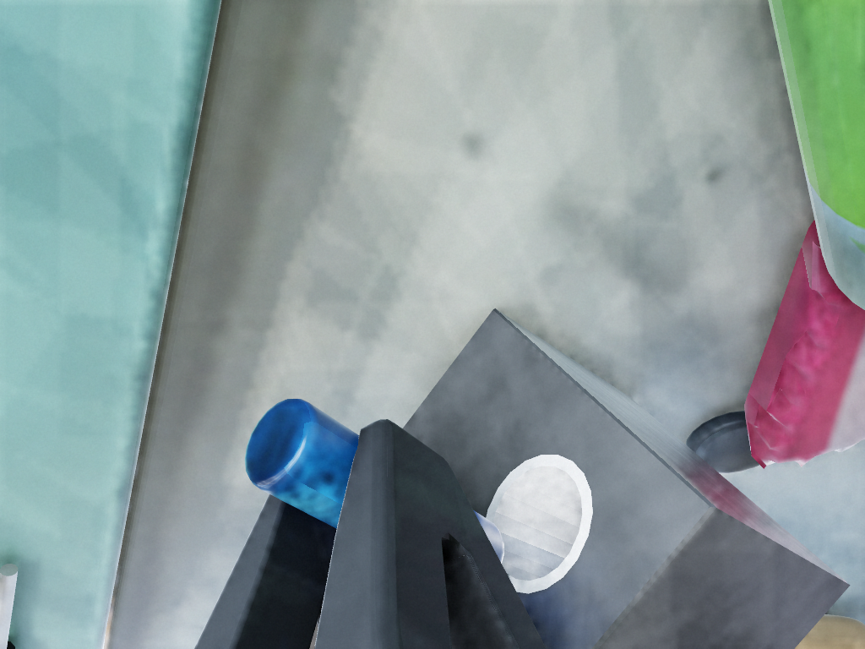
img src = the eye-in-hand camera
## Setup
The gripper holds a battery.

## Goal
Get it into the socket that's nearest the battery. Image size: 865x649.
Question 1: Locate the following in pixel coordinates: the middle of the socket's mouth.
[535, 521]
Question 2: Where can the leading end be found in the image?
[476, 557]
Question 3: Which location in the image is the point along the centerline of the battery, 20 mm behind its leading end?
[394, 511]
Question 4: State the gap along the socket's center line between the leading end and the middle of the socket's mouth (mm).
2.0
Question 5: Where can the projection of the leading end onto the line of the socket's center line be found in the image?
[526, 517]
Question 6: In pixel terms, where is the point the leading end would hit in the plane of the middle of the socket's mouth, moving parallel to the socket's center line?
[485, 560]
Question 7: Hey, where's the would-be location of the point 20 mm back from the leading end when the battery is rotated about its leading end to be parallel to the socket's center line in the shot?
[376, 520]
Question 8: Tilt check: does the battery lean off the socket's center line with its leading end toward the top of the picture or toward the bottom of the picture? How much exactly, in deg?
6 deg down
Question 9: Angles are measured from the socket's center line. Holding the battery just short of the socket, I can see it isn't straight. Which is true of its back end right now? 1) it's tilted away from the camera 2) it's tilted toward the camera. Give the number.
2
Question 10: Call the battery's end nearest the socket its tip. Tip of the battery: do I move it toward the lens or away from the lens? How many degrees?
Toward the lens, 7°
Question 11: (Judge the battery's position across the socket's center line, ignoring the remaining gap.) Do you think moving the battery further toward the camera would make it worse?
No
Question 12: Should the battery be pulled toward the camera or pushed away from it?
pulled
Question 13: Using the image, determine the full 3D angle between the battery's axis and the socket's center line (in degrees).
9
